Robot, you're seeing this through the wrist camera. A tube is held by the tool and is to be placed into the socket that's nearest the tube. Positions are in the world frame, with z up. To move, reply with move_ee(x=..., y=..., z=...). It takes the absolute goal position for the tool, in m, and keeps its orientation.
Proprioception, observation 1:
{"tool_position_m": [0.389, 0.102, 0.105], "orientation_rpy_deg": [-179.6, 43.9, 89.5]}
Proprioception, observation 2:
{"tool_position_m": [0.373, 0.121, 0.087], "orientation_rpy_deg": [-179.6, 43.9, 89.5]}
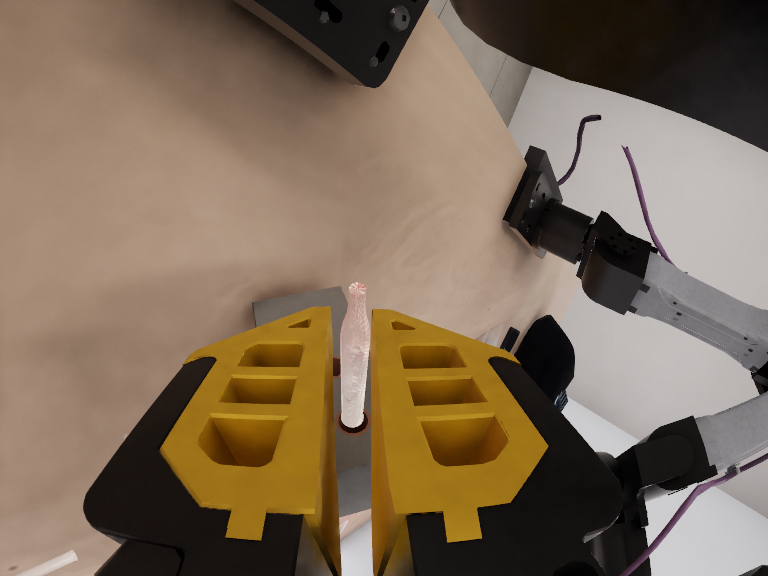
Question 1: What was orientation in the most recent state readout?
[-179.6, 43.9, 89.5]

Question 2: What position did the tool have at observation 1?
[0.389, 0.102, 0.105]
